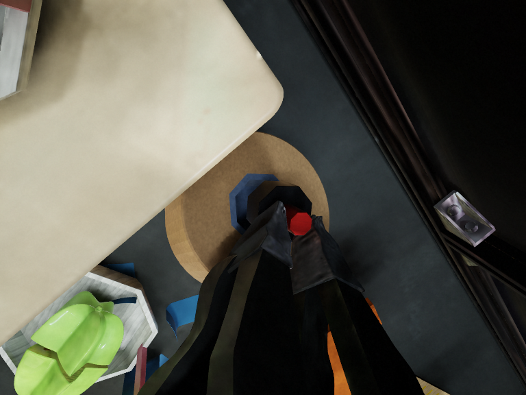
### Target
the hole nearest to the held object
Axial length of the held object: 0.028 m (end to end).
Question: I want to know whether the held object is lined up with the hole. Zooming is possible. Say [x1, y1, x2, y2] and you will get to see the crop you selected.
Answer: [210, 150, 330, 270]
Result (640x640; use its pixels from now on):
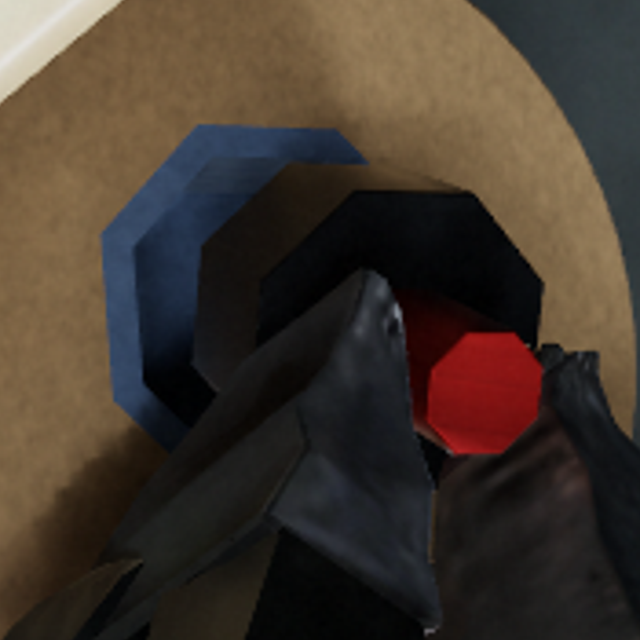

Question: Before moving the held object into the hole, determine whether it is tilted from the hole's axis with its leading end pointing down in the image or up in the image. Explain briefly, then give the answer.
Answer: Leading end at (330, 305)
20 mm back along its center line: (433, 363)
If it were straight, that would be at (459, 258)
The difference has a component of 90.0 px down in the image
At about 13.55 px/mm, that's 90.0 / 13.55 = 6.6 mm
Its rear end leans asin(6.6 / 20) = 19° that way, so its leading end points up in the image
Answer: Up

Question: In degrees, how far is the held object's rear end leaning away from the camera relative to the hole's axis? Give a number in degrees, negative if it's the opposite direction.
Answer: -13

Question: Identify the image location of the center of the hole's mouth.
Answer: (285, 313)

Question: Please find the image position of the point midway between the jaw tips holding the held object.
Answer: (443, 336)

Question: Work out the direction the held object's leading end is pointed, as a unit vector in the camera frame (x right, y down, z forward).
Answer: [-0.36, -0.19, 0.92]

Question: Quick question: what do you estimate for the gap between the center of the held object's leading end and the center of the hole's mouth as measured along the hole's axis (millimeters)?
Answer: 7.3

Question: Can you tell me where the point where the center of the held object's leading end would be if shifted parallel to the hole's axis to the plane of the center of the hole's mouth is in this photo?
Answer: (290, 319)

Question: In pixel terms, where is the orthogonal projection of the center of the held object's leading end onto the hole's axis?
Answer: (326, 298)

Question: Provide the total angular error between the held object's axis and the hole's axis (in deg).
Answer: 23
